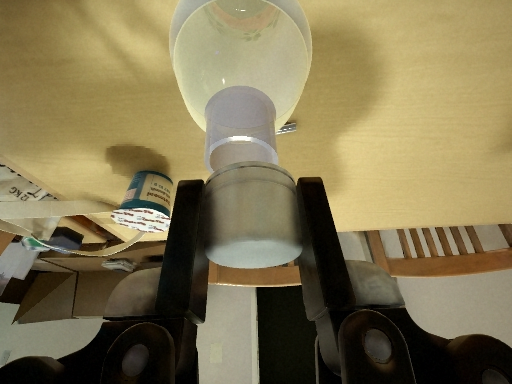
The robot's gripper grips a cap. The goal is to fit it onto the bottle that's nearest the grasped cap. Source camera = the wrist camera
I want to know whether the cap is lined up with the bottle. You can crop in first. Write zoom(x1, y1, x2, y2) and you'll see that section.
zoom(140, 90, 330, 280)
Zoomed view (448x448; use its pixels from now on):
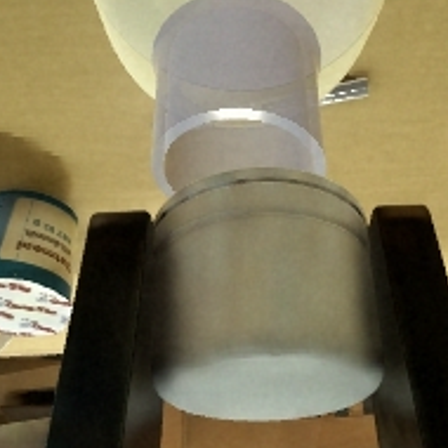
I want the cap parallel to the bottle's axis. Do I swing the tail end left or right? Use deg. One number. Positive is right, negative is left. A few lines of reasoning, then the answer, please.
Leading end at (259, 233)
20 mm back along its center line: (264, 363)
If it were straight, that would be at (262, 363)
The difference has a component of 1.8 px right
At about 7.77 px/mm, that's 1.8 / 7.77 = 0.2 mm
Its tail end leans asin(0.2 / 20) = 1° that way, so its leading end points left
=> -1
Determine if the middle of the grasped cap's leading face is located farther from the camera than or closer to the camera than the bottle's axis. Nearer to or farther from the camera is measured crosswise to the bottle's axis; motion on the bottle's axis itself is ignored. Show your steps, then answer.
Leading end at (259, 233), bottle at (240, 173)
Gap along the axis ≈ 5.4 mm
Pushed straight on, it lands at (258, 204)
Its miss has a component of 30.1 px farther from the camera
Scale that way ≈ 4.16 px/mm
Offset = 30.1 / 4.16 = 7.2 mm
=> Farther
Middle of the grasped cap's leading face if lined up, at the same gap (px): (240, 204)
